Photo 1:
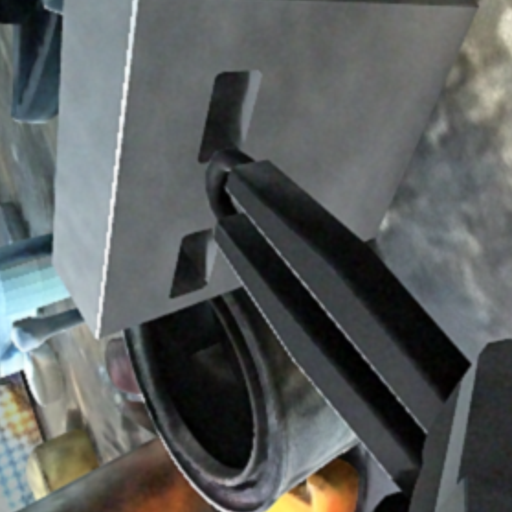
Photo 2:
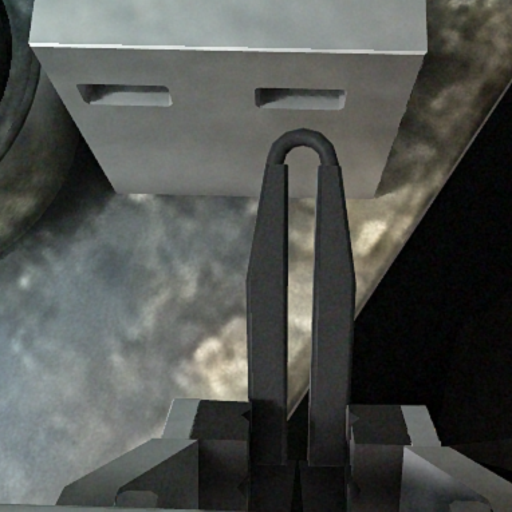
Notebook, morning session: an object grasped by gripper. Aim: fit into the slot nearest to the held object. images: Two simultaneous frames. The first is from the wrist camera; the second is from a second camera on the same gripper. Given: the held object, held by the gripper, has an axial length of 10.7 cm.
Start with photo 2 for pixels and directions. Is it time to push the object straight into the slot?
Not yet. Move the object 0.8 mm left and 11.4 mm away from the camera. Then guide it straight in.
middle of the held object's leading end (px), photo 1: (211, 164)
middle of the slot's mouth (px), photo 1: (229, 117)
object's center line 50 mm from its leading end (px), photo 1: (397, 383)
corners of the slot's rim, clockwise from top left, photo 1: (215, 72), (263, 69), (241, 156), (196, 164)
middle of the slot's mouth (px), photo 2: (300, 99)
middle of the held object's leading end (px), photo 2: (303, 128)
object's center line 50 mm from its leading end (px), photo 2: (299, 360)
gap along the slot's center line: 12.9 mm
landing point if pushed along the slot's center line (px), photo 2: (304, 75)
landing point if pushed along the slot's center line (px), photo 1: (175, 122)
